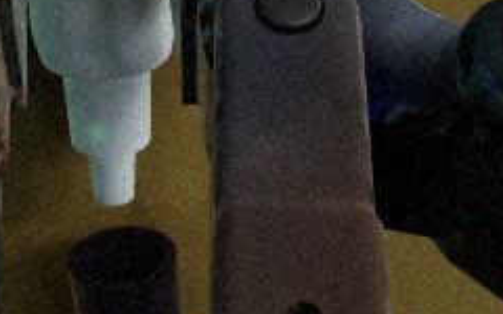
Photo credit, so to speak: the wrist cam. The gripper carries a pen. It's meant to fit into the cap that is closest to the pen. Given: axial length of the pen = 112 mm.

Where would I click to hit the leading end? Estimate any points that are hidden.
[114, 195]
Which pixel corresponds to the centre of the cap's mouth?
[121, 256]
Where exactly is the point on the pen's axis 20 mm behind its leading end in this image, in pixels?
[105, 53]
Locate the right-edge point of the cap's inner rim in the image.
[166, 250]
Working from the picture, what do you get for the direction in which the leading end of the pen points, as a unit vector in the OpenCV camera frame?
[0.07, 0.88, 0.48]
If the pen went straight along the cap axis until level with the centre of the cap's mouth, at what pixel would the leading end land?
[122, 256]
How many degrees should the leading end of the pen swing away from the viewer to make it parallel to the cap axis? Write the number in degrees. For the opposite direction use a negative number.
-1
